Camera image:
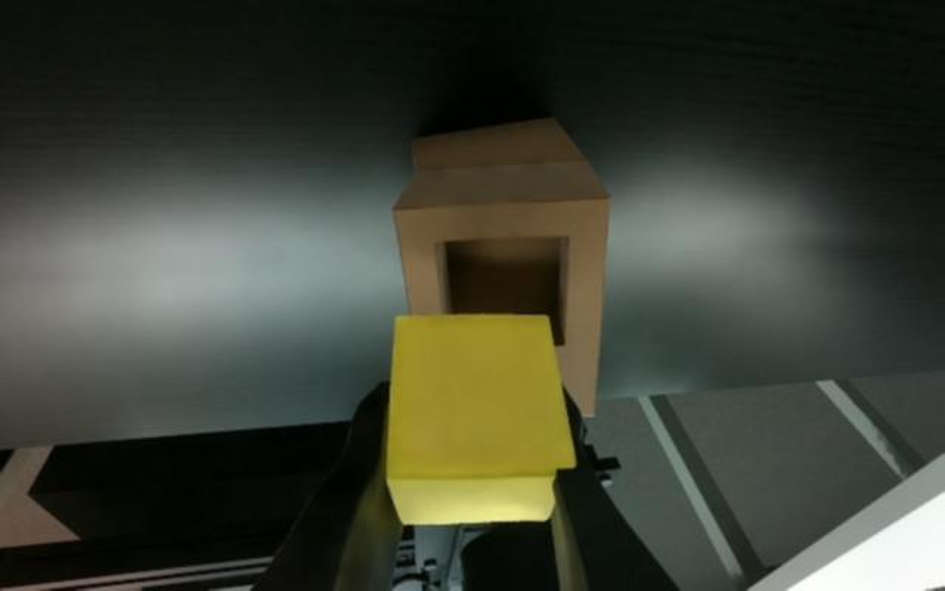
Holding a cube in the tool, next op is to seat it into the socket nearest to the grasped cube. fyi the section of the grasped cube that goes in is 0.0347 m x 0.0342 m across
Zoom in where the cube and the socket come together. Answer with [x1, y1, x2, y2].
[160, 101, 650, 591]
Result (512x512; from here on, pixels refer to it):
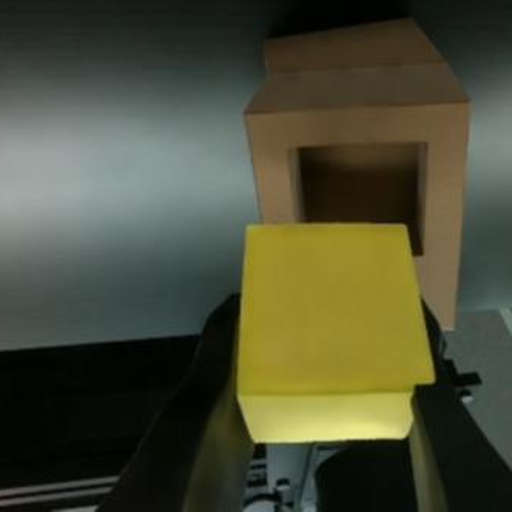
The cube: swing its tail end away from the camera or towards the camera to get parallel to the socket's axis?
Towards
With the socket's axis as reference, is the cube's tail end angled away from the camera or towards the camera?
Away
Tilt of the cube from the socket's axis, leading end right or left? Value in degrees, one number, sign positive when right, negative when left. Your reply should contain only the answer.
-5
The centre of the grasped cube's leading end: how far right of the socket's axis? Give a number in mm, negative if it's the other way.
-8
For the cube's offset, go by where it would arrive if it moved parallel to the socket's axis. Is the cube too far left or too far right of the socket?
left
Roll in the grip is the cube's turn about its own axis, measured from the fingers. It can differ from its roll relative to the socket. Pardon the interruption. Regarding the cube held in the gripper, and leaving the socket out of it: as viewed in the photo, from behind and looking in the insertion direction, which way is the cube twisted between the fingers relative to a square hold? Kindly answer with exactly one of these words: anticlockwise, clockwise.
clockwise
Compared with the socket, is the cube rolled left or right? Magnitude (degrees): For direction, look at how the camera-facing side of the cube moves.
Right, 6°
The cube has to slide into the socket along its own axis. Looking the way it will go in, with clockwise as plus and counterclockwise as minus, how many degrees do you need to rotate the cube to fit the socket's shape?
-6°
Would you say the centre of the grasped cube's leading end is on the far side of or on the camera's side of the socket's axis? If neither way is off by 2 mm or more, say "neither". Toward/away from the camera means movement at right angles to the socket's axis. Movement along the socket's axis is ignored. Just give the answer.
neither
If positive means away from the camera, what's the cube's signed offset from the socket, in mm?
+1 mm
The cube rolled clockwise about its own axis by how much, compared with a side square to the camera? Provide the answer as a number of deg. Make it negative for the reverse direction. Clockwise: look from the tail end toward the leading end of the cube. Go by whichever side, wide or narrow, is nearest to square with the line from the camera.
2
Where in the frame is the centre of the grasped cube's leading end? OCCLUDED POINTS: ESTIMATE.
(325, 264)
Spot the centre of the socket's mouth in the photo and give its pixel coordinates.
(358, 204)
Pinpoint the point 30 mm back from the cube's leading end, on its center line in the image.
(328, 393)
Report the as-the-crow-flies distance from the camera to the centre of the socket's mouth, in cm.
13.8 cm
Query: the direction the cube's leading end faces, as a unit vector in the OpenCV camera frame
[-0.02, -0.78, 0.62]
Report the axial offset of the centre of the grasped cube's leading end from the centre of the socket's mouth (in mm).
28 mm
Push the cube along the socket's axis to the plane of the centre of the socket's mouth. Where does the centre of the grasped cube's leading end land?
(331, 206)
